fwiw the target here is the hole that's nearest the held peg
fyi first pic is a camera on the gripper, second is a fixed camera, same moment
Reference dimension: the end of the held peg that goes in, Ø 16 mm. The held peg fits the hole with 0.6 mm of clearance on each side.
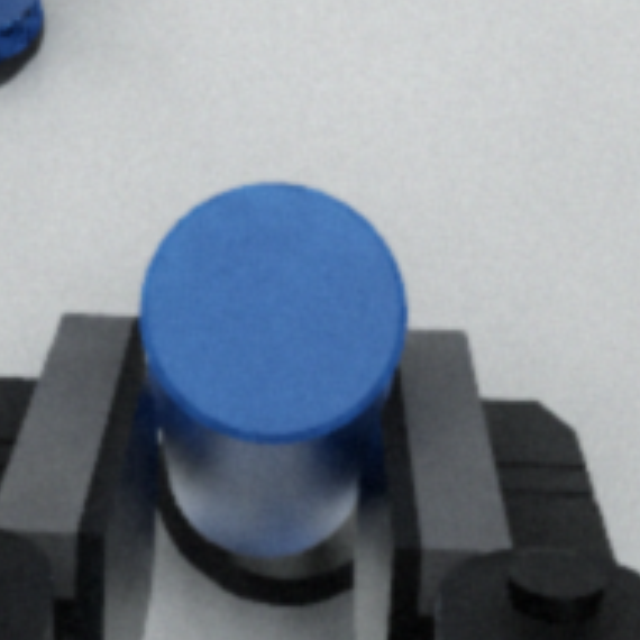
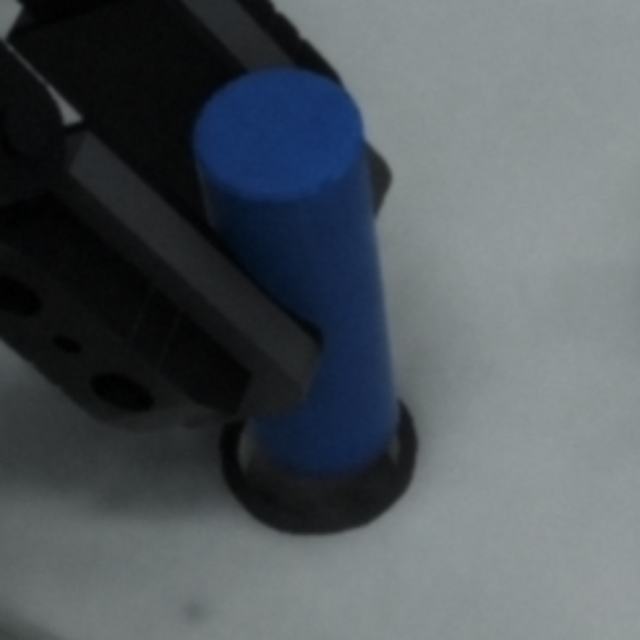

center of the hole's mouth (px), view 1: [290, 472]
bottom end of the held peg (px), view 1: [266, 459]
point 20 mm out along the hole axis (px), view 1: [294, 408]
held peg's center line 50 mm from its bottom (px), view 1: [269, 309]
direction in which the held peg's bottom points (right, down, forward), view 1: [-0.02, 0.31, 0.95]
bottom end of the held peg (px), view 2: [325, 419]
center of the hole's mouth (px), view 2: [318, 449]
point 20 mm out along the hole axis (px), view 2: [313, 348]
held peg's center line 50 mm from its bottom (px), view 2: [278, 130]
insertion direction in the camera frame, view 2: [0.01, 0.55, 0.84]
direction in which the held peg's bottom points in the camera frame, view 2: [0.08, 0.56, 0.82]
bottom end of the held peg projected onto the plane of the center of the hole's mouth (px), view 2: [326, 435]
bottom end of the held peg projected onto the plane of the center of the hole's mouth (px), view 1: [266, 469]
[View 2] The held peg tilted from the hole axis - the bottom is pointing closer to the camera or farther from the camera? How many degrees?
closer, 1°
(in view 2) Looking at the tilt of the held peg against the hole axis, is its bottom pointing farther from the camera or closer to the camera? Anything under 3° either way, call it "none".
none
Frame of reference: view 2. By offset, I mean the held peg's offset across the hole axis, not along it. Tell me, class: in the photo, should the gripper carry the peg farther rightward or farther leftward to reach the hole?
It should carry it farther leftward.
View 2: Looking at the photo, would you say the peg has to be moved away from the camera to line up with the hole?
No
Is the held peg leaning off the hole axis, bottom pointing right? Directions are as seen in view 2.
yes
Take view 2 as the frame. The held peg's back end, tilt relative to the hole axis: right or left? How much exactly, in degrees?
left, 4°
